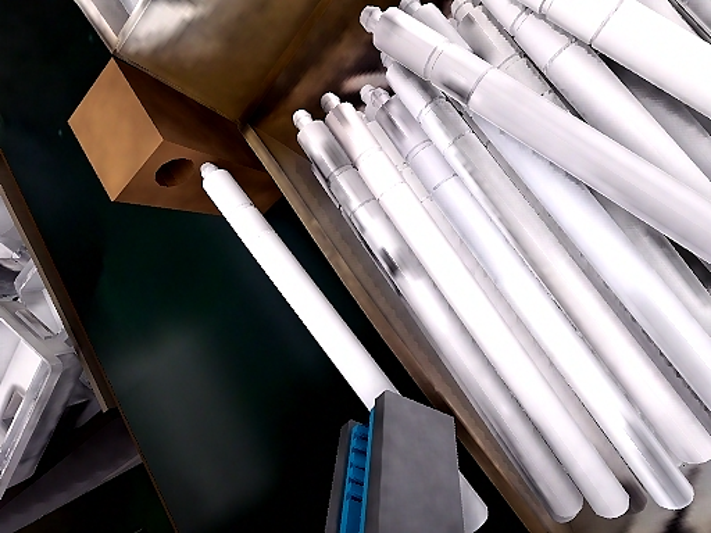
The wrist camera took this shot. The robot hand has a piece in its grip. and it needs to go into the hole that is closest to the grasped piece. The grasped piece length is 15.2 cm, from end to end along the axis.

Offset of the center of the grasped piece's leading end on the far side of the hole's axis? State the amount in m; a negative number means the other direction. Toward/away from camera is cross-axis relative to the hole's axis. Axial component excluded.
+0.0035
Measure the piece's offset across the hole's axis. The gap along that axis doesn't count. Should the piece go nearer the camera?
Yes
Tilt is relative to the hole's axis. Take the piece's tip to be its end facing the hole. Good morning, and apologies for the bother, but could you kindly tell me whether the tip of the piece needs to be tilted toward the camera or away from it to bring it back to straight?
Toward
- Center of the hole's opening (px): (175, 172)
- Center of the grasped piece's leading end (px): (206, 167)
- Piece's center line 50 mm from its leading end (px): (273, 256)
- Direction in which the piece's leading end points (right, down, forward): [-0.61, -0.72, 0.34]
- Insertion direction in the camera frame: [-0.56, -0.80, 0.22]
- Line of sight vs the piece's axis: 47°
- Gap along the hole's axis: 0.0018 m
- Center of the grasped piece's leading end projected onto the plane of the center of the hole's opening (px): (204, 164)
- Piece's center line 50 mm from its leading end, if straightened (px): (270, 268)
